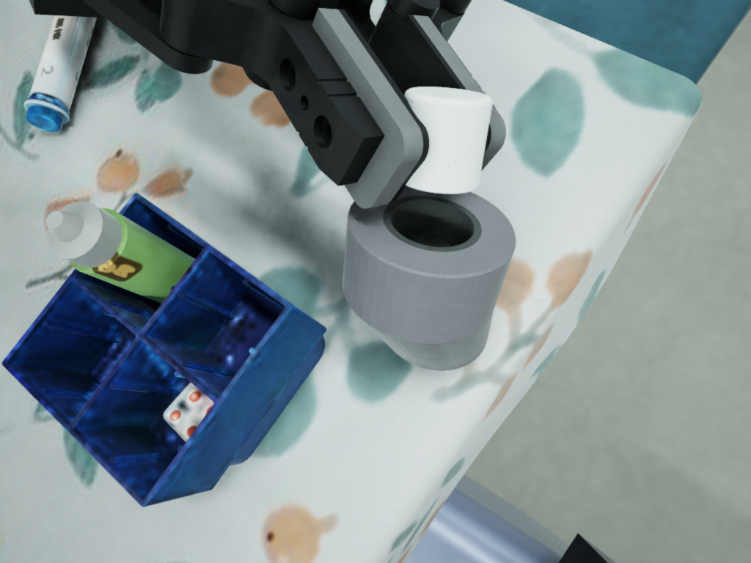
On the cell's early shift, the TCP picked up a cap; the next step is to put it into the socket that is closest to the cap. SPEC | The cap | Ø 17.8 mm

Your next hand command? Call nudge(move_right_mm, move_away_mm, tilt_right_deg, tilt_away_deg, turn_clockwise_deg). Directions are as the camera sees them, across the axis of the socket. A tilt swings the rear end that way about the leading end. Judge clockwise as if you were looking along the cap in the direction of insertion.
nudge(0.8, 1.6, 4, -11, 0)
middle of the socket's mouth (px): [432, 221]
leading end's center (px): [437, 181]
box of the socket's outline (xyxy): [390, 199, 474, 247]
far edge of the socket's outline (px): [436, 200]
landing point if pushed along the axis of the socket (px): [428, 224]
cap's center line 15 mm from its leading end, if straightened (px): [450, 114]
